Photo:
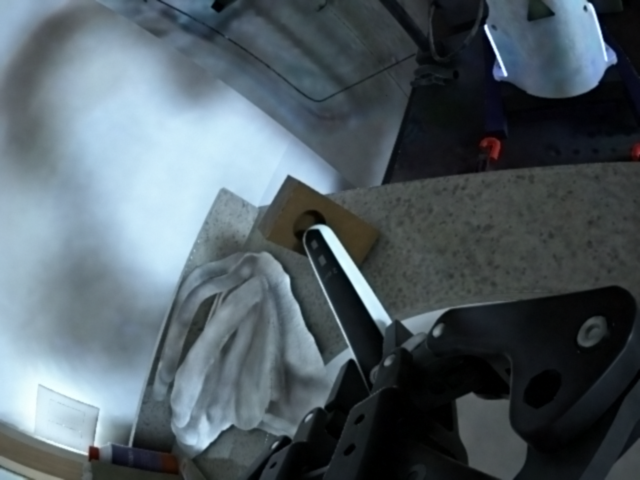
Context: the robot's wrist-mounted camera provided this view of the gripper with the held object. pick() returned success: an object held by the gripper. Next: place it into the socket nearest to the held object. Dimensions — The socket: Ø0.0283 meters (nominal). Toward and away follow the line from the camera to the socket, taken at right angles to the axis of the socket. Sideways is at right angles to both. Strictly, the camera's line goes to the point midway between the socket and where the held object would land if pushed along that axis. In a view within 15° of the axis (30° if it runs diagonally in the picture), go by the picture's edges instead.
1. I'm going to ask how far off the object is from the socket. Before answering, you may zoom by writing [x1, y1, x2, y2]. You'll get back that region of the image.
[260, 180, 420, 340]
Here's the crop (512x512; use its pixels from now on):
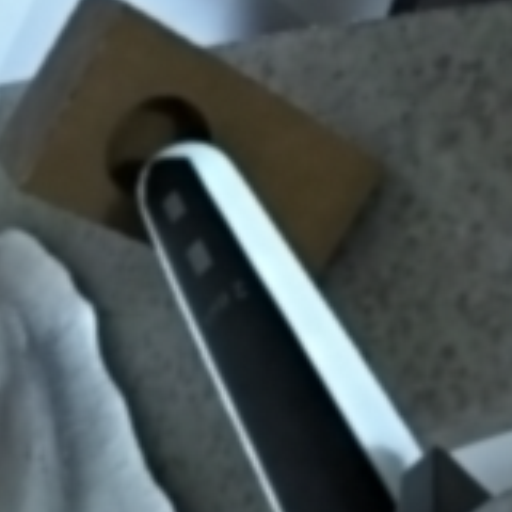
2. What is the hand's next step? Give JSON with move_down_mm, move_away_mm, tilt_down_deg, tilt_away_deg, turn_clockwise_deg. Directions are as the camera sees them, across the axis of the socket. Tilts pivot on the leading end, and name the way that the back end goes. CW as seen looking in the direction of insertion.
{"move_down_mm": -1.9, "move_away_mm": -6.5, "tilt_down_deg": -12, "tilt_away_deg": 2, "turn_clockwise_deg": 0}
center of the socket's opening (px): [159, 150]
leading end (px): [184, 182]
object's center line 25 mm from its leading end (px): [215, 241]
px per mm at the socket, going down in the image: 4.2
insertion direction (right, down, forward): [-0.44, -0.39, 0.81]
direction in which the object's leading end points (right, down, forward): [-0.28, -0.52, 0.81]
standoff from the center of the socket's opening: 7 mm
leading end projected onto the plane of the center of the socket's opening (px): [171, 171]
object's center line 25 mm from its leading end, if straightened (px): [234, 226]
